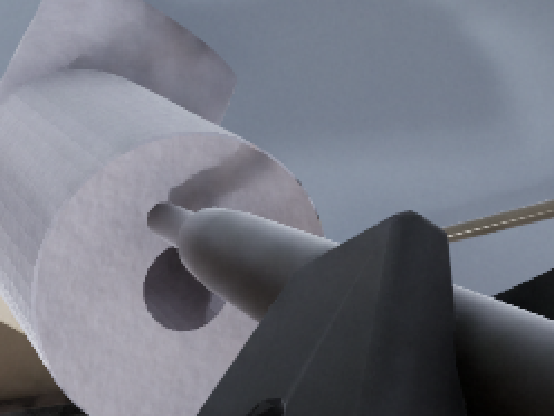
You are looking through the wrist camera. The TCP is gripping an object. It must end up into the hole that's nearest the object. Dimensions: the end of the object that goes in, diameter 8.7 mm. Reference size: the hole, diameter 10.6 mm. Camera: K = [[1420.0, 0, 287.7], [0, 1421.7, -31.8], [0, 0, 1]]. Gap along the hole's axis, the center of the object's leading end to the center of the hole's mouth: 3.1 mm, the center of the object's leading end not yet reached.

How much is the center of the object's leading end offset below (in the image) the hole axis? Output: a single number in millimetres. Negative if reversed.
-9
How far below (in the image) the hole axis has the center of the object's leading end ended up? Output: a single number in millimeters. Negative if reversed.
-9
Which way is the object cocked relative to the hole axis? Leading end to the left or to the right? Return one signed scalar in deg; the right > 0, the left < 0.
1
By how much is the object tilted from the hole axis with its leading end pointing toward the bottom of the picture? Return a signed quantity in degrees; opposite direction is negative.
5
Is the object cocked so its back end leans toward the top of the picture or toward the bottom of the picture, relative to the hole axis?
Up
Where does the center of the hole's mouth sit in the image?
[187, 286]
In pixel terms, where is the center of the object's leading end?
[164, 219]
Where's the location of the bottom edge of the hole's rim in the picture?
[187, 331]
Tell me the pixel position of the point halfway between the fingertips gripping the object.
[444, 273]
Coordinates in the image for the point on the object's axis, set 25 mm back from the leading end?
[232, 252]
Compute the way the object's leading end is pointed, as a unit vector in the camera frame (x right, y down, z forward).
[-0.35, 0.04, 0.94]
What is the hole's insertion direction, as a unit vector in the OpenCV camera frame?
[-0.36, -0.06, 0.93]
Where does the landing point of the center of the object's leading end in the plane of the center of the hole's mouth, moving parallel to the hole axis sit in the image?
[156, 213]
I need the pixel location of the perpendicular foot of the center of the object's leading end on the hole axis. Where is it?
[195, 293]
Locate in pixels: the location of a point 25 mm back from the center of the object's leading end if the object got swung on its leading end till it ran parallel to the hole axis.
[235, 277]
